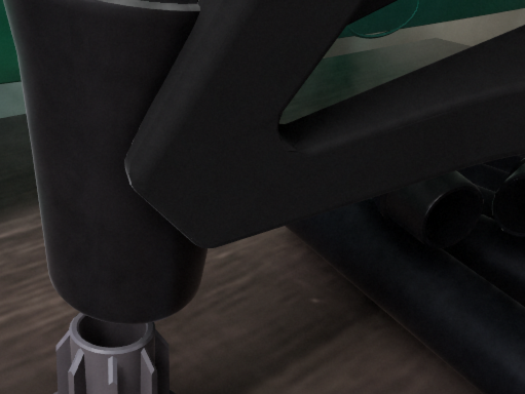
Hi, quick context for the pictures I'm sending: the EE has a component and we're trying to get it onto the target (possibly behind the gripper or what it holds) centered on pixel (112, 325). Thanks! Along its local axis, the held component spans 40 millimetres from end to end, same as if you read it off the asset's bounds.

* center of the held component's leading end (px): (126, 277)
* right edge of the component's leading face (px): (199, 279)
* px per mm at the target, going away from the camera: 3.5
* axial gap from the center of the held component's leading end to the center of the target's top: 10.9 mm
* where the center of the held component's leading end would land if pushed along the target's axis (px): (127, 334)
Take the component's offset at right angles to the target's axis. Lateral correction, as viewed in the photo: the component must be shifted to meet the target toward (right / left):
Left
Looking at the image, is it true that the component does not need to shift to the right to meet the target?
Yes
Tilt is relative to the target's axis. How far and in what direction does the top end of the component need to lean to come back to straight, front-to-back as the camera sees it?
7° away from the camera
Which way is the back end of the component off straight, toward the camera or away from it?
Toward the camera, by 7°.
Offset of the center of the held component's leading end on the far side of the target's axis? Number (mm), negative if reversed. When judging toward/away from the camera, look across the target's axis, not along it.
-2.7
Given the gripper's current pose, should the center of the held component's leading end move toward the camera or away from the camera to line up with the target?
away
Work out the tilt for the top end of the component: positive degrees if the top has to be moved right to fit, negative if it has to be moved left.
-3°
